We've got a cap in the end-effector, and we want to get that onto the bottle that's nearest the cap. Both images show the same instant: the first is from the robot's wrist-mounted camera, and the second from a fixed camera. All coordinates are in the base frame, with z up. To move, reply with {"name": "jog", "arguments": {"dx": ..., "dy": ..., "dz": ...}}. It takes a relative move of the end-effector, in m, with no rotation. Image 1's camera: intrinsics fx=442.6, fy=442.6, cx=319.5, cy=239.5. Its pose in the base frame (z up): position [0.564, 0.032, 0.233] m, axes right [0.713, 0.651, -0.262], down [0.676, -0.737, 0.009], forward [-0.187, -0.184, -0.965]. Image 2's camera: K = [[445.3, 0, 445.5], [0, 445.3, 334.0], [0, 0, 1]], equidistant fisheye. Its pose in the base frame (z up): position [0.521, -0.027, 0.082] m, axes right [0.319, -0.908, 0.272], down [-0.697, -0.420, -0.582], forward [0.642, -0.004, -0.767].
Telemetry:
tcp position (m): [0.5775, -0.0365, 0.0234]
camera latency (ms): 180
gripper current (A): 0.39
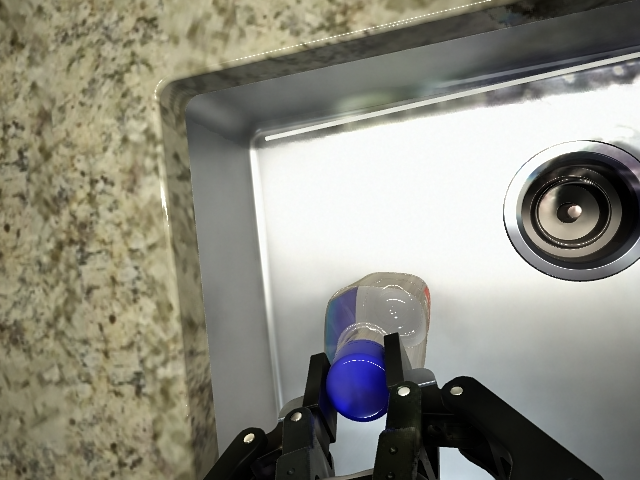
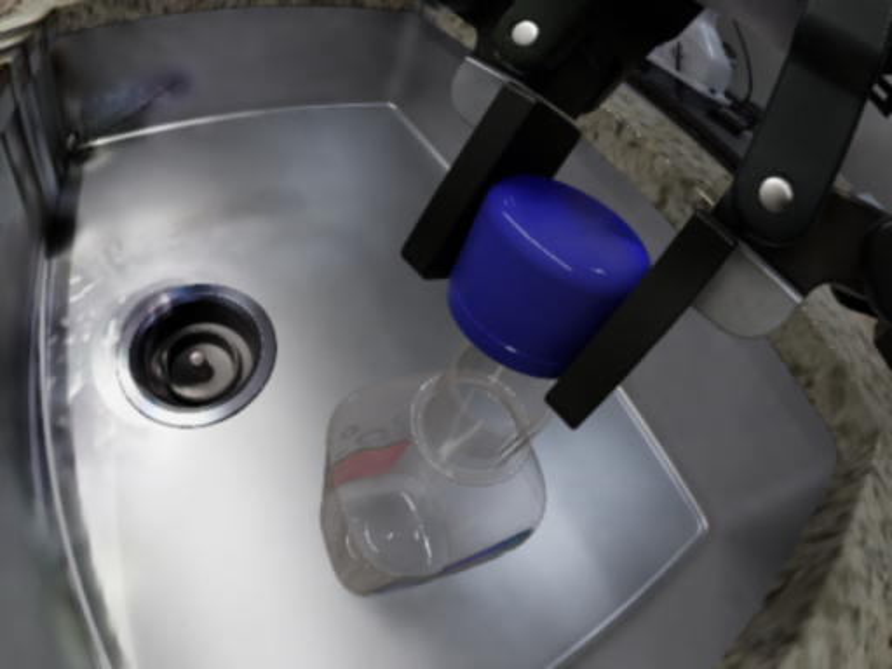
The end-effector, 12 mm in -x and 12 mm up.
{"name": "jog", "arguments": {"dx": -0.0120, "dy": 0.0000, "dz": 0.0120}}
